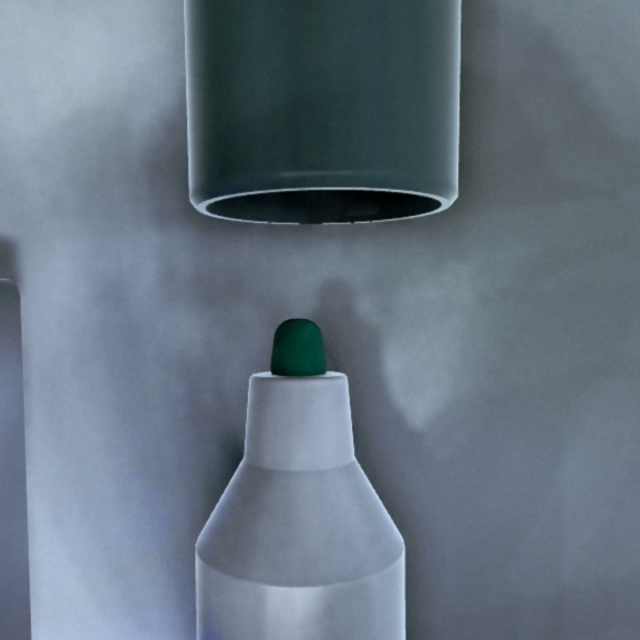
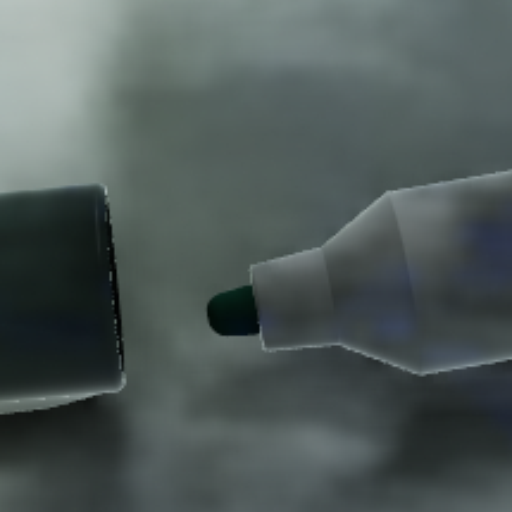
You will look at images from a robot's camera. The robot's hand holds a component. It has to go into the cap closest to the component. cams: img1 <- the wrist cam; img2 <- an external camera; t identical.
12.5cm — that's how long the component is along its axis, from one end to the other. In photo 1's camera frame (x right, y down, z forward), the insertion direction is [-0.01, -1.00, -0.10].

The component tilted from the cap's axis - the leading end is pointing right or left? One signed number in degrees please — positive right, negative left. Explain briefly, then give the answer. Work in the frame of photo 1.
Leading end at [297, 318]
20 mm back along its center line: [300, 592]
If it were straight, that would be at [300, 582]
The difference has a component of 0.3 px right
At about 13.46 px/mm, that's 0.3 / 13.46 = 0.0 mm
Its back end leans asin(0.0 / 20) = 0° that way
=> 0
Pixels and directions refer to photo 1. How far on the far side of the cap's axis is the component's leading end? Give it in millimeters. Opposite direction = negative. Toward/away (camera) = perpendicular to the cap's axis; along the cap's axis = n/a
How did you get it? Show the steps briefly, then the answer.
Photo 1: leading end at [297, 318], cap at [322, 209]
Photo 2: leading end at [207, 317], cap at [114, 285]
Let g be the gap along the axis, d the offset away from photo 1's camera, and s the offset to the right in photo 1
s ≈ -1.7 mm
In photo 1 it looks 7.6 mm out along the axis: 0.99 g + 0.14 d = 7.6
In photo 2 it looks 3.3 mm across the axis (down is positive): 0.96 d - 0.28 s = 3.3
Solving: g = 7.3 mm, d = 2.9 mm
=> 2.9
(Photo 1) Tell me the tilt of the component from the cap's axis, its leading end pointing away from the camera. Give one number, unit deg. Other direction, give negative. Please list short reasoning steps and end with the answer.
Leading end at [297, 318]
20 mm back along its center line: [300, 592]
If it were straight, that would be at [300, 582]
The difference has a component of 10.6 px toward the camera
At about 7.25 px/mm, that's 10.6 / 7.25 = 1.5 mm
Its back end leans asin(1.5 / 20) = 4° that way, so its leading end points away from the camera
=> 4
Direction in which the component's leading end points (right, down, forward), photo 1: [-0.01, -1.00, -0.02]
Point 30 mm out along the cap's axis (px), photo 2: [480, 248]
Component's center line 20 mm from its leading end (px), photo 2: [450, 275]
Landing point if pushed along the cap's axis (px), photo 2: [118, 326]
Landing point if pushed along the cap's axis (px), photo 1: [297, 215]
